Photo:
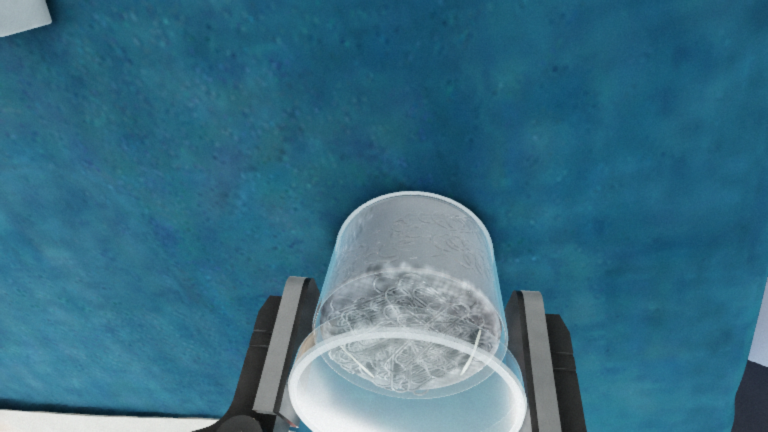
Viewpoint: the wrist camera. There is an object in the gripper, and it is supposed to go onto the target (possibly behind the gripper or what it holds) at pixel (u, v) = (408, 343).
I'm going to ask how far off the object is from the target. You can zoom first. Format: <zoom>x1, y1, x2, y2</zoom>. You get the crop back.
<zoom>190, 52, 570, 432</zoom>
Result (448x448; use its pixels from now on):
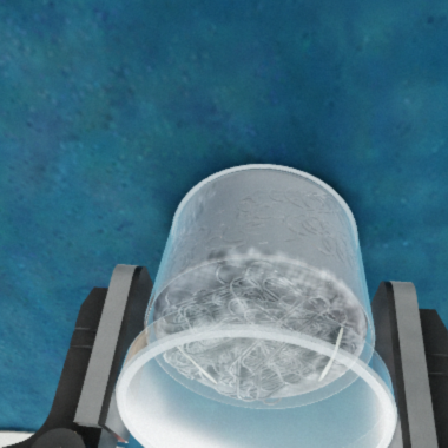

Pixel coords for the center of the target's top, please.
(257, 343)

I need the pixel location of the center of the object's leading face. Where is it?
(254, 391)

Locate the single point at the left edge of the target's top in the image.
(142, 334)

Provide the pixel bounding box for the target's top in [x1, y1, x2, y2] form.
[143, 257, 375, 410]

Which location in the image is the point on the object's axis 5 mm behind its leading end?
(252, 412)

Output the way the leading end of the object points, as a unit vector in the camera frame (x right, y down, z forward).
[0.11, -0.58, 0.81]

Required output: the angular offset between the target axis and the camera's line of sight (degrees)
51

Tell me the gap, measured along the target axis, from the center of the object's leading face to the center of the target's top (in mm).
15.3

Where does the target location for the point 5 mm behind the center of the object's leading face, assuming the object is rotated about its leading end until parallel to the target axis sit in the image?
(253, 412)

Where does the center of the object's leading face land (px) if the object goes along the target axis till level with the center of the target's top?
(257, 336)

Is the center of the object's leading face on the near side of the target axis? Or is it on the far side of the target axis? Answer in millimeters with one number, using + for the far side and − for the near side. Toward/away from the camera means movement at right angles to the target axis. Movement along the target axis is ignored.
-2.6

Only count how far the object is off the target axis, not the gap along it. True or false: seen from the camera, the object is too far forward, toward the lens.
True

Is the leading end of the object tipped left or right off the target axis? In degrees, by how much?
1 degree right
